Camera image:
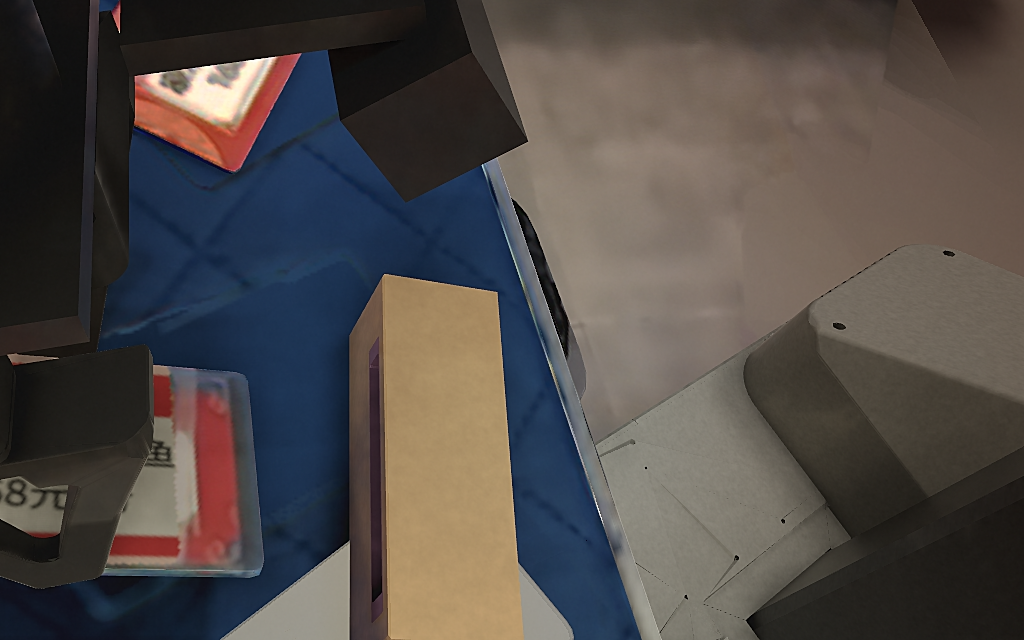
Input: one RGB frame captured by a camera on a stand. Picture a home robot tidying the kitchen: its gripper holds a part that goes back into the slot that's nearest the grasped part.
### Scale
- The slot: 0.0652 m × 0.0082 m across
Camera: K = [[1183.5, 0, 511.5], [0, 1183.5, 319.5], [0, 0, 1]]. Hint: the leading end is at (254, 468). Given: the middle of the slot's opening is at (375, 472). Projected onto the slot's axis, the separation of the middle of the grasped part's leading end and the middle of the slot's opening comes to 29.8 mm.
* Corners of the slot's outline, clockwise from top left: (378, 352), (382, 592), (372, 603), (369, 366)
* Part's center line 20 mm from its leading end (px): (171, 464)
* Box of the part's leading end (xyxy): [245, 374, 265, 575]
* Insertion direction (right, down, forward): [0.92, 0.14, 0.36]
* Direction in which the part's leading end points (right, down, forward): [0.91, 0.11, 0.41]
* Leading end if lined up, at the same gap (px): (257, 460)
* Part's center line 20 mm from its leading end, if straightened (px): (170, 460)
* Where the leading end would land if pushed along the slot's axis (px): (371, 480)
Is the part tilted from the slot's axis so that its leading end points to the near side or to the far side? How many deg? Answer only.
Far side, 3°
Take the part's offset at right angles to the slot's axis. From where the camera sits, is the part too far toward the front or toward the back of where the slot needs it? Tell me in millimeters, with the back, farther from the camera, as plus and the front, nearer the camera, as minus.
+2.5 mm
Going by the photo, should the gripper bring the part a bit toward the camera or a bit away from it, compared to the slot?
A bit toward the camera, 2.5 mm.
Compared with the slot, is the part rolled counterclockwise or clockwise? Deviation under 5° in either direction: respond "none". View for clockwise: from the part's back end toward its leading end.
Counterclockwise
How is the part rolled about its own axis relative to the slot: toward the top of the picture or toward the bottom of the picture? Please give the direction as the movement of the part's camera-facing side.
Up
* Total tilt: 4°
